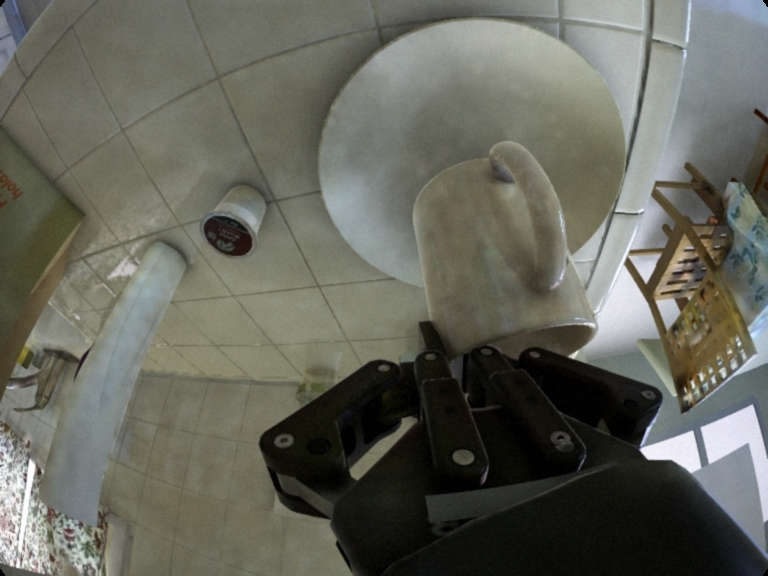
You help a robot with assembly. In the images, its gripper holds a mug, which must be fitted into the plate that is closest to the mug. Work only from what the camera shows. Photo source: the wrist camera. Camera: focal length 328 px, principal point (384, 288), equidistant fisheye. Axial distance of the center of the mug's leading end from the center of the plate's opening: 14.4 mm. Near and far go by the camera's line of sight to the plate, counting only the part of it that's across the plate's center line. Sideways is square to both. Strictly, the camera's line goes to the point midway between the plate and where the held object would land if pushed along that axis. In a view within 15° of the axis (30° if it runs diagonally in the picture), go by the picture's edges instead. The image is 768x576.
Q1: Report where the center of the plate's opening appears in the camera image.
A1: (482, 187)
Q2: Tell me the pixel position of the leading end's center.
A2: (475, 206)
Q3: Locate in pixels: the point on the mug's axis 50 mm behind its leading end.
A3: (497, 273)
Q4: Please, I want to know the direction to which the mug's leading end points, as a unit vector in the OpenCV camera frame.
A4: [-0.08, -0.86, 0.50]
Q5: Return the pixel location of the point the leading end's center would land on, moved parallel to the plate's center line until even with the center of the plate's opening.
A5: (472, 194)
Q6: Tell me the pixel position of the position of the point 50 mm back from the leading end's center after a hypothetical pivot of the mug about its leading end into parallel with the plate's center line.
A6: (489, 263)
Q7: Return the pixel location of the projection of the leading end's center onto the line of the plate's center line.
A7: (486, 199)
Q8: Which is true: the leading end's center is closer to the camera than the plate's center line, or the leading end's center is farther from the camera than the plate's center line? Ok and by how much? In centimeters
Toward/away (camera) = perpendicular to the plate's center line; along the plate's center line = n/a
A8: farther, 0.31 cm
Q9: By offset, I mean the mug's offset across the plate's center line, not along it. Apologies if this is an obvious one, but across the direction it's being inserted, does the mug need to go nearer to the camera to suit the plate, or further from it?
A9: nearer
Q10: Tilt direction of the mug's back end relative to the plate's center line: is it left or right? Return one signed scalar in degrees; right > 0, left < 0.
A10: 2.8
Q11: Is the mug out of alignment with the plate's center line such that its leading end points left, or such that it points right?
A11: left
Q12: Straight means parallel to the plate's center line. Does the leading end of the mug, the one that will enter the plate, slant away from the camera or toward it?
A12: toward
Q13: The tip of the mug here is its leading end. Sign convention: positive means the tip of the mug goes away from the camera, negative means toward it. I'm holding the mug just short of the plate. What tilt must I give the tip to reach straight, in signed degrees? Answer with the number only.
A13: 11.9
